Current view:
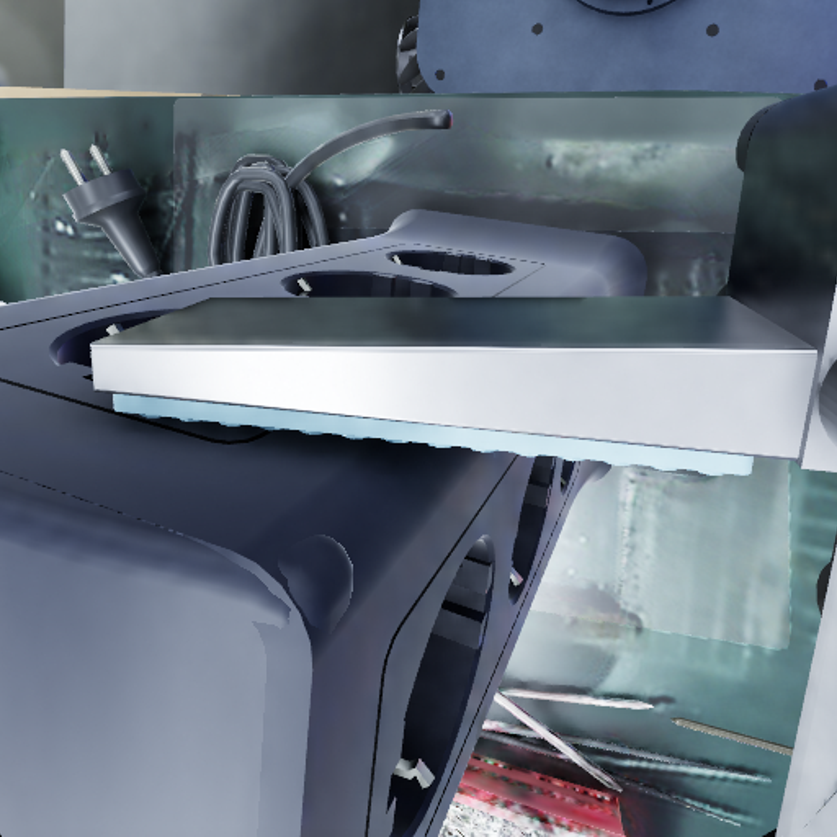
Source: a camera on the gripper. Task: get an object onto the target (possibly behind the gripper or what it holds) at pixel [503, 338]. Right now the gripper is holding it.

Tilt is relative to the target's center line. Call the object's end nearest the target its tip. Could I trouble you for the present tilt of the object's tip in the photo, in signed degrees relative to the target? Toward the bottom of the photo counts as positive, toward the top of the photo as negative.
-4°
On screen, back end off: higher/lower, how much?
Lower, 4°
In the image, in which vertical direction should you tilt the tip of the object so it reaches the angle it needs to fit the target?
Down
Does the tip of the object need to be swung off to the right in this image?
No.
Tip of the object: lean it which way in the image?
Left
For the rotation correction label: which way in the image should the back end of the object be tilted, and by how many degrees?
Right, 3°
